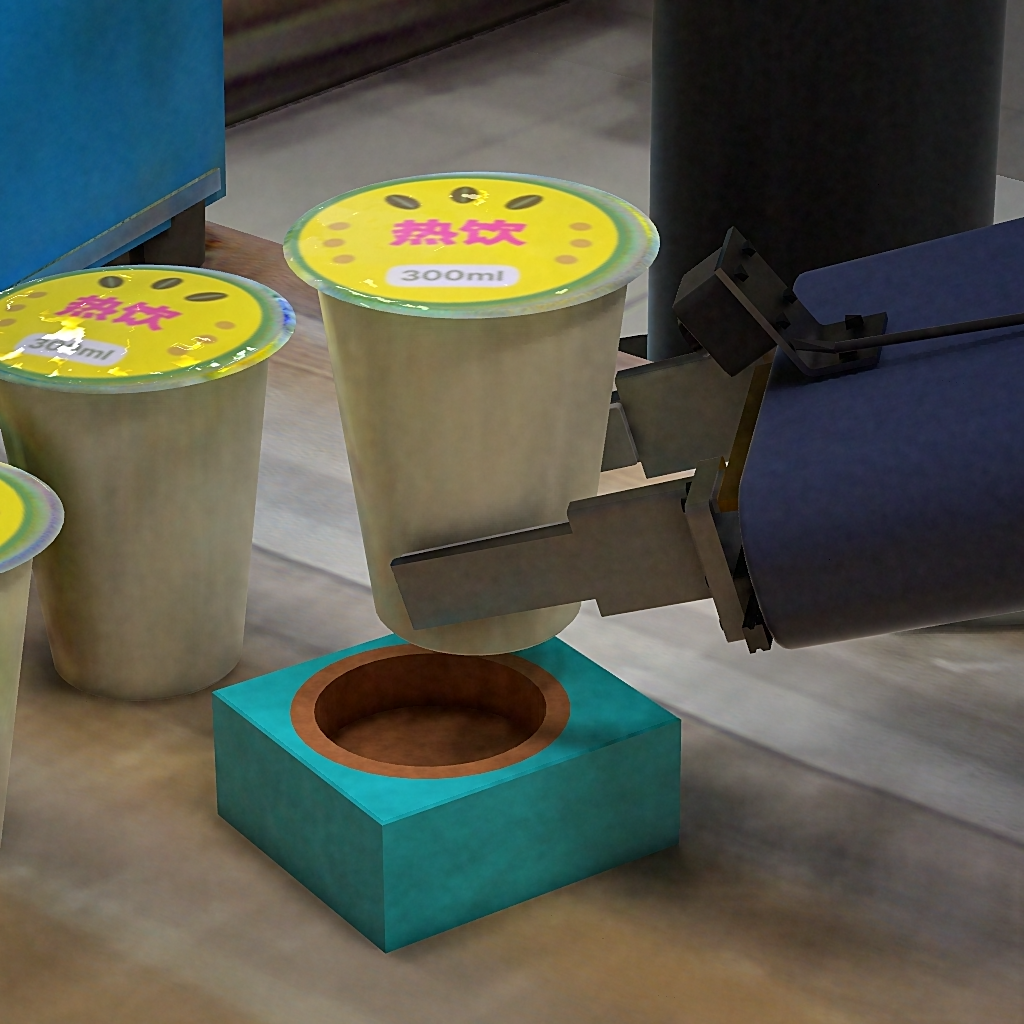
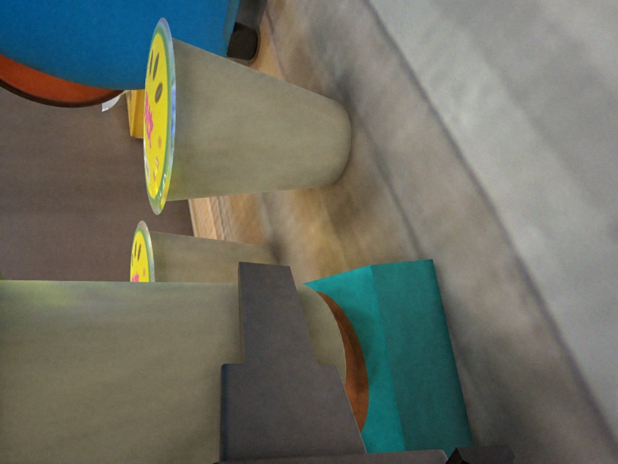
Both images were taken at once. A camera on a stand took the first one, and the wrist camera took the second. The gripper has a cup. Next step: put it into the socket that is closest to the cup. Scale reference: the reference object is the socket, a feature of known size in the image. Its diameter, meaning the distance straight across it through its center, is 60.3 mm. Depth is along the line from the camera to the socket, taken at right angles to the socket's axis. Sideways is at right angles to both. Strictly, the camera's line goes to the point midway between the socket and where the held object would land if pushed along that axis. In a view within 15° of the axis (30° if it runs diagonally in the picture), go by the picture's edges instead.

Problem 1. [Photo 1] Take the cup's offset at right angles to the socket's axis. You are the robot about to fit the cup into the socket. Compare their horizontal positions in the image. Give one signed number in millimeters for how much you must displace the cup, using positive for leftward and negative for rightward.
+13 mm
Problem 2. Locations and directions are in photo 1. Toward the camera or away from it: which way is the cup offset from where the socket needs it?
Away
